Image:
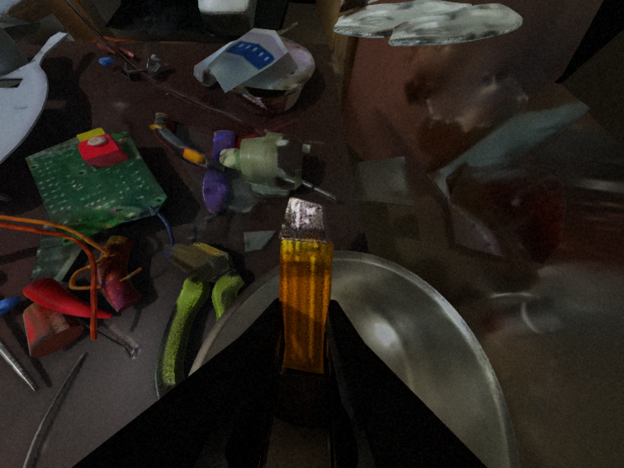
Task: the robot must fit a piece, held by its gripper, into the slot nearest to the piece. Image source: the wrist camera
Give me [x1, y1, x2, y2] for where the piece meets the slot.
[140, 190, 390, 440]
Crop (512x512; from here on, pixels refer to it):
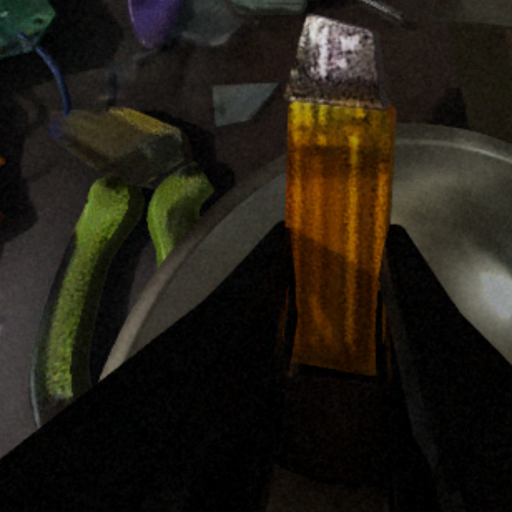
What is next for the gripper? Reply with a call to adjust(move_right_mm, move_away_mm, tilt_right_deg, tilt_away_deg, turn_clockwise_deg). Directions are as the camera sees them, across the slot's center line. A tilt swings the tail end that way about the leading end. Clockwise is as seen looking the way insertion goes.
adjust(4.0, 4.6, 0, 3, -8)
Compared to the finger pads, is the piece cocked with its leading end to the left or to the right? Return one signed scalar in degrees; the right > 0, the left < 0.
-3.0
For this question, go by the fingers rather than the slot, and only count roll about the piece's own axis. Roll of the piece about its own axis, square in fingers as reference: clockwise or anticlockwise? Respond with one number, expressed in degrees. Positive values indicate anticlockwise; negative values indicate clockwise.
-11.1
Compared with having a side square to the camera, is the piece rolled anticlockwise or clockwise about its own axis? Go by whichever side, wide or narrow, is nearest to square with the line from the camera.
Clockwise
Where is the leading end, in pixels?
[332, 353]
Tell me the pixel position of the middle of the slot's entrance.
[347, 359]
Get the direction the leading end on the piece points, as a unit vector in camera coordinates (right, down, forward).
[-0.08, 0.99, 0.11]
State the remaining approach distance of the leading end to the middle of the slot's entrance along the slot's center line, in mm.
4.7 mm
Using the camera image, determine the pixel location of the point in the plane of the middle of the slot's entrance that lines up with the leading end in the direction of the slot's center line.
[331, 371]
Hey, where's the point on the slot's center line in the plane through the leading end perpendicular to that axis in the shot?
[349, 342]
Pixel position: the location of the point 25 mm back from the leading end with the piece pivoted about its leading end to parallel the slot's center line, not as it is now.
[339, 256]
